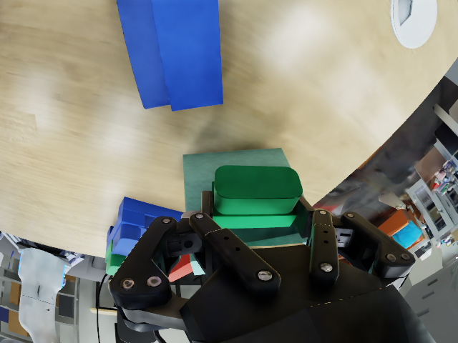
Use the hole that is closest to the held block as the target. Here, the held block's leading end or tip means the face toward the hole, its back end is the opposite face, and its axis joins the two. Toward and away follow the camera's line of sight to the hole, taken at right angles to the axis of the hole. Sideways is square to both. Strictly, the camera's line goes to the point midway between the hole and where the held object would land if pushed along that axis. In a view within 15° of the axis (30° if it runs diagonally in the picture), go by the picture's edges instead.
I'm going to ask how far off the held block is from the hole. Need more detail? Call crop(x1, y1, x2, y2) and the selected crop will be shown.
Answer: crop(160, 110, 360, 310)
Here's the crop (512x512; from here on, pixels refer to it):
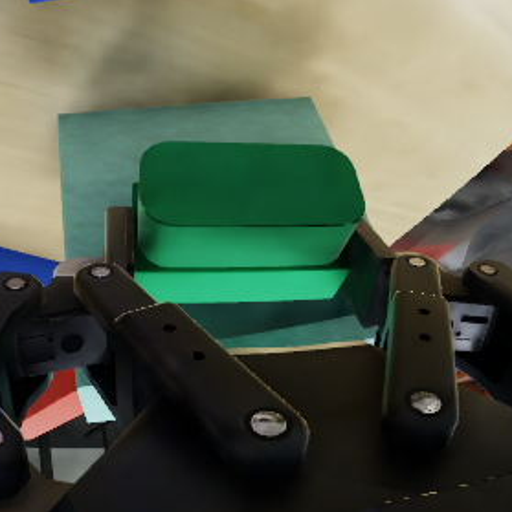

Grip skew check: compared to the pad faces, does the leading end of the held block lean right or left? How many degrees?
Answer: left, 1 deg

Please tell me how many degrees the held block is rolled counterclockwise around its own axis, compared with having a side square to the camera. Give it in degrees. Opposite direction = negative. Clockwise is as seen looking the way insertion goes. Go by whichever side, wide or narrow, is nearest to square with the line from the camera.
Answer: 21

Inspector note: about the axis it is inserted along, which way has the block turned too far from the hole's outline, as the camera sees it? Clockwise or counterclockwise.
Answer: clockwise

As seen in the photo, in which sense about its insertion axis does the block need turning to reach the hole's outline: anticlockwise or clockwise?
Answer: anticlockwise

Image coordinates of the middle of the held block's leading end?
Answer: x=230, y=258

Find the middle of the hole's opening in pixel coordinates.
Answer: x=270, y=282

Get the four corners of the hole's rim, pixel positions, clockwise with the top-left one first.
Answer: x=163, y=251, x=341, y=228, x=374, y=310, x=181, y=345

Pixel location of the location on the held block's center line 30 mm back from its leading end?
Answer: x=248, y=203

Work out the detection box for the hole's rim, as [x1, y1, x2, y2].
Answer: [163, 228, 374, 345]

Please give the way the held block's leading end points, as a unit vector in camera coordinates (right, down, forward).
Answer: [-0.08, 0.65, 0.75]

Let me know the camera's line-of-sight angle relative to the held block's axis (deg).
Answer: 32 deg

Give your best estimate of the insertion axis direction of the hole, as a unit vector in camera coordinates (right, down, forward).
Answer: [-0.07, 0.66, 0.75]

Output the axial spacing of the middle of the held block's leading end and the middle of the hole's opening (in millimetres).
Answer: 10.2 mm

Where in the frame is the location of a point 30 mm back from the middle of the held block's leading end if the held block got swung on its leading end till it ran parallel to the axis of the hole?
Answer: x=247, y=201

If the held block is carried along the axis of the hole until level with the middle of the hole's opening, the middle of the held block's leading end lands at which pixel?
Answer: x=226, y=273

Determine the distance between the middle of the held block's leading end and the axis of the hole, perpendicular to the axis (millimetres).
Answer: 15.0 mm
